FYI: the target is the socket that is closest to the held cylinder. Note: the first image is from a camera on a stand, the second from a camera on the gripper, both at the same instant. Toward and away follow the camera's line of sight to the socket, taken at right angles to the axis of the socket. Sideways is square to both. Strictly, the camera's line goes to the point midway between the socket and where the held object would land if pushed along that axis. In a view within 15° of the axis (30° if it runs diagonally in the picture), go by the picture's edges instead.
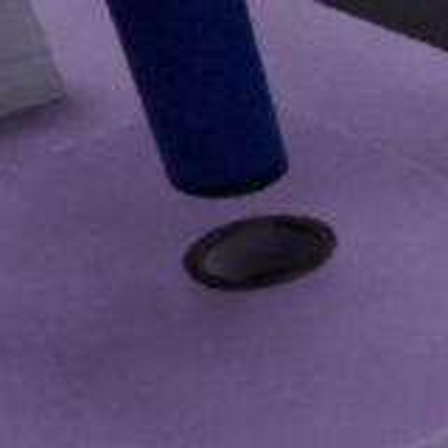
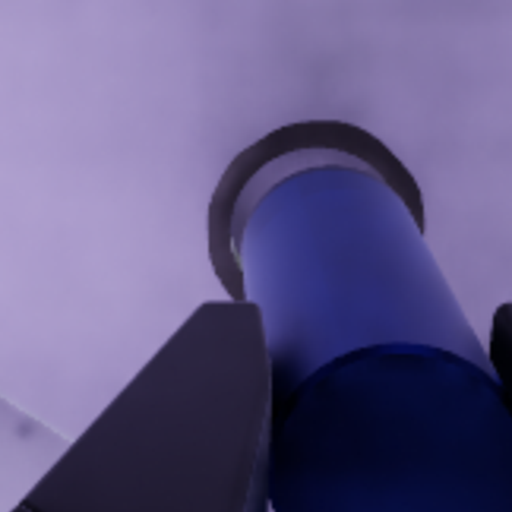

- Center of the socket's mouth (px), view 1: (261, 250)
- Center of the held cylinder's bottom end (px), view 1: (229, 173)
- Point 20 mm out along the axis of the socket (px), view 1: (218, 116)
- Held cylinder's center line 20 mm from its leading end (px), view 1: (183, 23)
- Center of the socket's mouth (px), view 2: (315, 231)
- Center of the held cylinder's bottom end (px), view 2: (329, 249)
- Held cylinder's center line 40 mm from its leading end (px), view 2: (377, 408)
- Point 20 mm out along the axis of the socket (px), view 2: (336, 289)
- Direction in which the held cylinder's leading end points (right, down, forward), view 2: [0.03, -0.23, 0.97]
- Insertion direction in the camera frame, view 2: [0.01, -0.23, 0.97]
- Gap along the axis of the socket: 12.7 mm
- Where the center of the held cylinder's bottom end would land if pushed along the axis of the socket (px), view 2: (316, 215)
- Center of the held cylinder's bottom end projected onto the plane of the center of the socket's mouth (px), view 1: (256, 255)
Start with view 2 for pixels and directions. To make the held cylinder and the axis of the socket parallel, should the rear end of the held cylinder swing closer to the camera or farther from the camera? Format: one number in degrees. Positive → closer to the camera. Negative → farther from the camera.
0
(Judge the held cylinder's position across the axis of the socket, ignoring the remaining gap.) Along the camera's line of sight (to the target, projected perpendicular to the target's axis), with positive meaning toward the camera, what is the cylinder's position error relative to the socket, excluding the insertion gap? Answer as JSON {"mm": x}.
{"mm": 1.5}
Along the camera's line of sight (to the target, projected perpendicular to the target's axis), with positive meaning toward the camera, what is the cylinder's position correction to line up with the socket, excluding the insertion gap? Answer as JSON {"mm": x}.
{"mm": -1.5}
